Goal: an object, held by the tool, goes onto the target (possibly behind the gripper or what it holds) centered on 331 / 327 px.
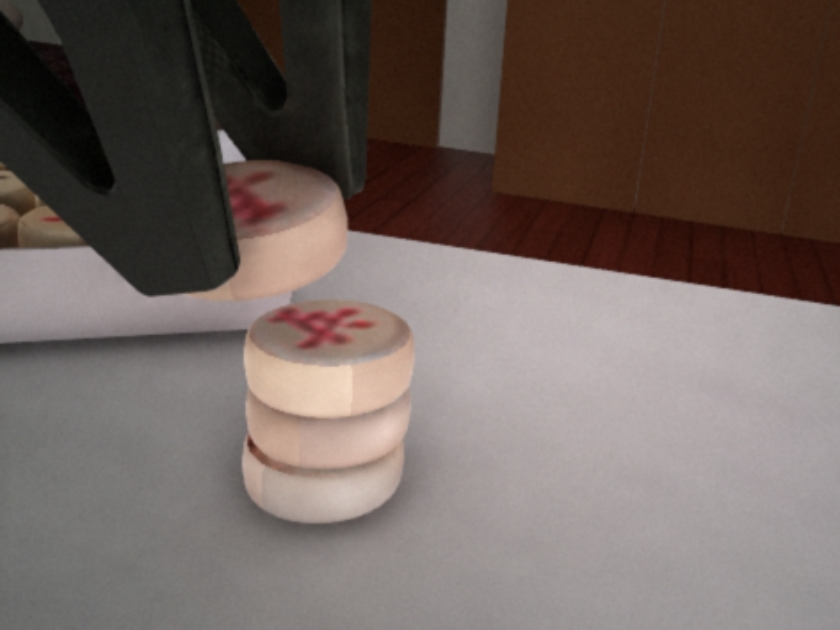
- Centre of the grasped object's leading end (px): (254, 257)
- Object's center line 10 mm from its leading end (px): (241, 193)
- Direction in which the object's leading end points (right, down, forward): [-0.02, 0.85, 0.53]
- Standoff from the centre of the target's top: 15.2 mm
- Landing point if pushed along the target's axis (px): (256, 353)
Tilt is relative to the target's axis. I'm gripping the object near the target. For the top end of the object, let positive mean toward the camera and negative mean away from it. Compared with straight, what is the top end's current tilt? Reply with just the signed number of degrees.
8
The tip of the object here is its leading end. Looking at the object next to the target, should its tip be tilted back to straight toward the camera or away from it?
Its tip should be tilted back toward the camera.
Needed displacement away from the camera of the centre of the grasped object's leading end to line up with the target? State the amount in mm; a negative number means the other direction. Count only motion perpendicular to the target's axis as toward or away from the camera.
+9.1
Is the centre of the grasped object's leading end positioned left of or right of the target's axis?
Left
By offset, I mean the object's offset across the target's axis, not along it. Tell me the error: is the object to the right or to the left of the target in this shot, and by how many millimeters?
To the left, 11.2 millimeters
